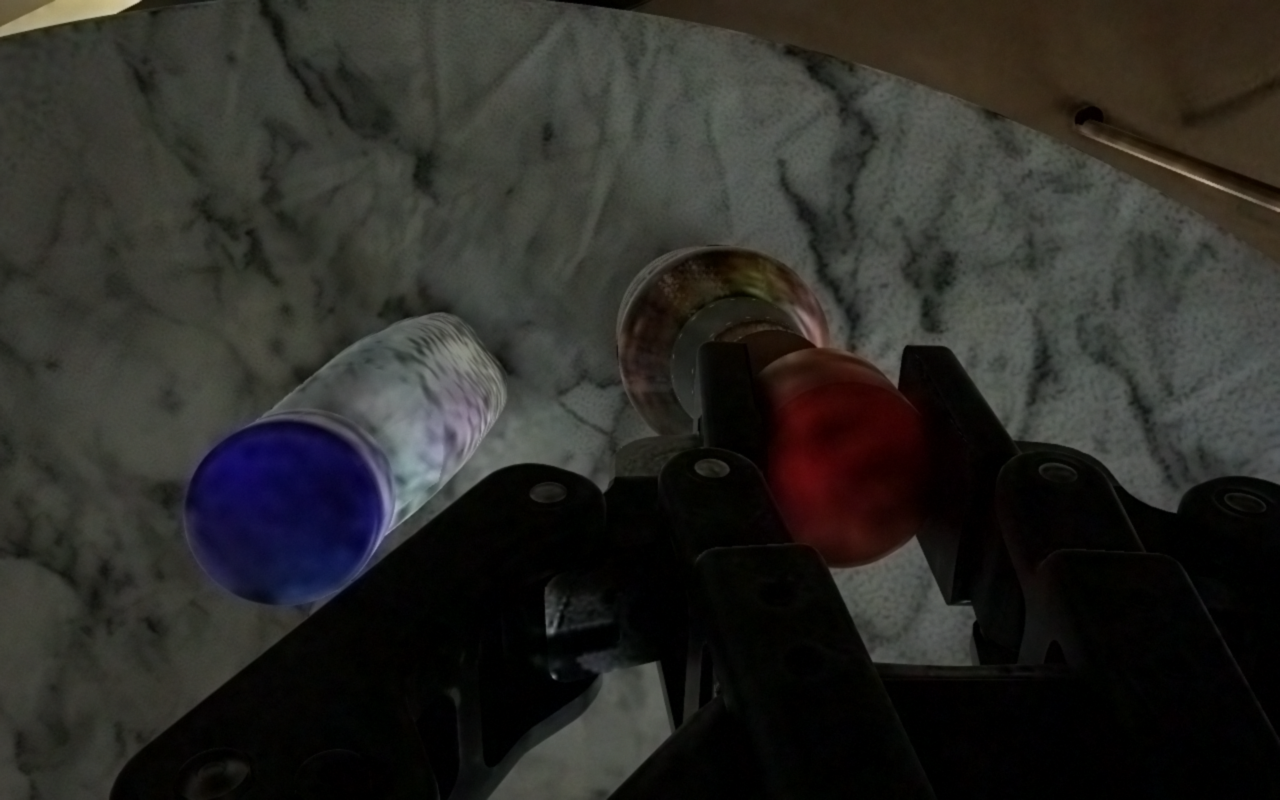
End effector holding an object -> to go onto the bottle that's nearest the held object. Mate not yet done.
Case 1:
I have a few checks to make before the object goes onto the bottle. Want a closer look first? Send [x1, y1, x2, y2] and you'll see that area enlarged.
[610, 290, 930, 610]
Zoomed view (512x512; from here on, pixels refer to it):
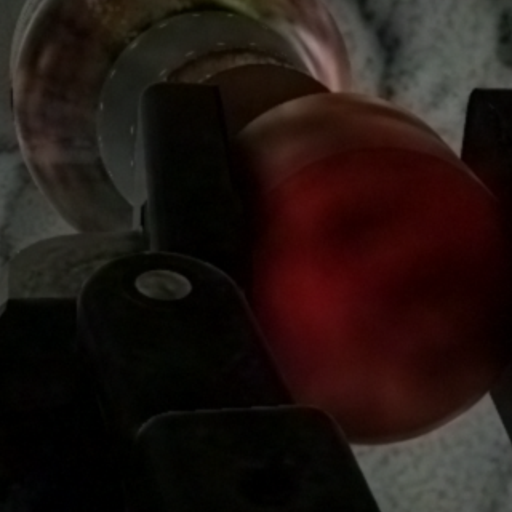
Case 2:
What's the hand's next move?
Tilt the object's back end 6° up in the image, pivoting on its leading end. Shift the object 4.8 mm left and 3.7 mm up in the image. Then slide it straight on.
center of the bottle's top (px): [259, 169]
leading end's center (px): [332, 228]
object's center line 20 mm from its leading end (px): [377, 292]
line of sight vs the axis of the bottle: 11°
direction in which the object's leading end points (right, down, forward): [-0.03, -0.23, 0.97]
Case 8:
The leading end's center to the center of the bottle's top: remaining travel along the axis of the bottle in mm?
Can't tell exactly from nearly end-on: probably 11 to 31 mm. A look from the side would settle it.
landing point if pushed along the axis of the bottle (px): [306, 205]
